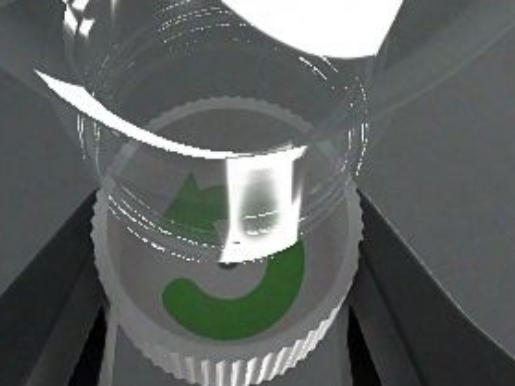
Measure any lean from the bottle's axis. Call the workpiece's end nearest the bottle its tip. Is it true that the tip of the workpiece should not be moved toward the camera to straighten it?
Yes

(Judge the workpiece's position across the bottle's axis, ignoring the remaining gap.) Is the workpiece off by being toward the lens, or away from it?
Toward the lens, 3.2 mm.

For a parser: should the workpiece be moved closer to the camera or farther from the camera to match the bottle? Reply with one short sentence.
It should be moved farther from the camera.

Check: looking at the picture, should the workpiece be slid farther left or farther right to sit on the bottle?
Farther left
